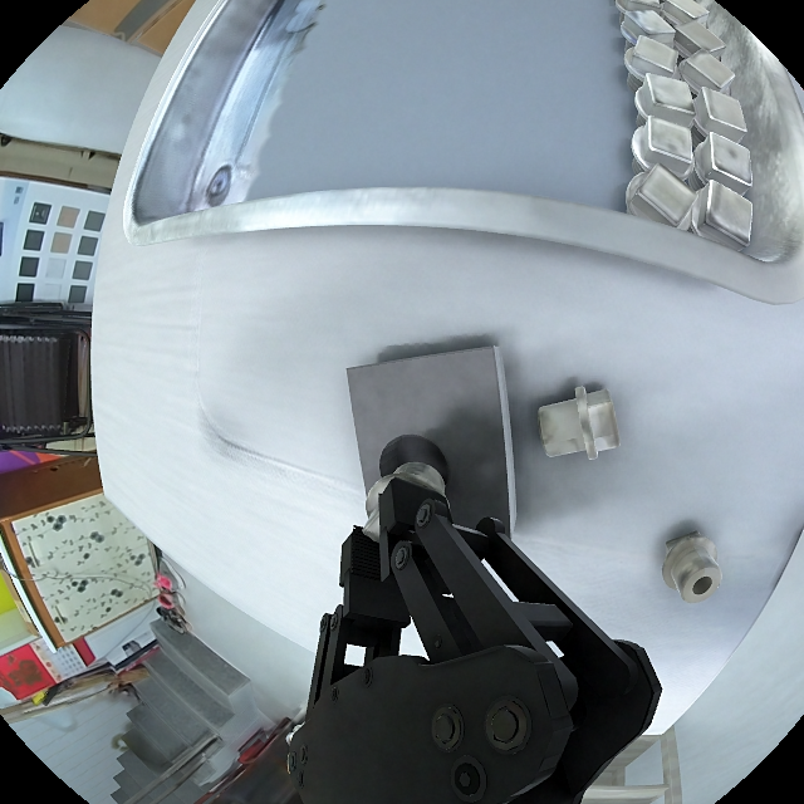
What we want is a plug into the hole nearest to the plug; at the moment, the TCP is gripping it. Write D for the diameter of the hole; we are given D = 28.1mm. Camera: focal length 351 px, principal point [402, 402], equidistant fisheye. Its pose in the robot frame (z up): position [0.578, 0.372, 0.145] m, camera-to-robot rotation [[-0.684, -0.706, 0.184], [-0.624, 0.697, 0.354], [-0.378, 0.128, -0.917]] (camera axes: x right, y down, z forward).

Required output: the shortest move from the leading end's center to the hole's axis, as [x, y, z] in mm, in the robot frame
[5.3, 1.5, 0.0]
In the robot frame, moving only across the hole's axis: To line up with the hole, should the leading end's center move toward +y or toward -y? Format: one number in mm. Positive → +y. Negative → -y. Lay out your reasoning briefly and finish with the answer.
Move to the right ≈ -5.0 mm, along [-0.74, -0.67, 0.00]
Move toward the bottom of the picture ≈ -2.5 mm, along [-0.67, 0.74, 0.00]
y: -5.0 × -0.67 + -2.5 × 0.74 = 1.5 mm
Answer: 1.5
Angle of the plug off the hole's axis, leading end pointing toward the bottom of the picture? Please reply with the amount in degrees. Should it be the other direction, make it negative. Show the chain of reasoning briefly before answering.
Leading end at [418, 484]
10 mm back along its center line: [412, 499]
If it were straight, that would be at [408, 494]
The difference has a component of 4.5 px toward the bottom of the picture
At about 2.71 px/mm, that's 4.5 / 2.71 = 1.7 mm
Its back end leans asin(1.7 / 10) = 10° that way, so its leading end points toward the top of the picture
Answer: -10
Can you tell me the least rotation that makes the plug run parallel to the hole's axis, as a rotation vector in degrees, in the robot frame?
[2, 12, 0]
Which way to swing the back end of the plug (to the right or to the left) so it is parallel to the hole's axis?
left
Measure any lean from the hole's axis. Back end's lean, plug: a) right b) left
a
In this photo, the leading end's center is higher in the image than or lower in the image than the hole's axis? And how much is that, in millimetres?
2.5 mm lower
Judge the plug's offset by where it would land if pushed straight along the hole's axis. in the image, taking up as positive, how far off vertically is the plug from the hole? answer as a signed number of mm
-2.5 mm
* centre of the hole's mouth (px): [412, 470]
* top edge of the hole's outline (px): [413, 434]
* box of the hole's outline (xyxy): [379, 434, 448, 504]
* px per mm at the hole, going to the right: 2.5
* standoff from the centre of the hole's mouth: 7.5 mm
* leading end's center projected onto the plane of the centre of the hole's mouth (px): [424, 478]
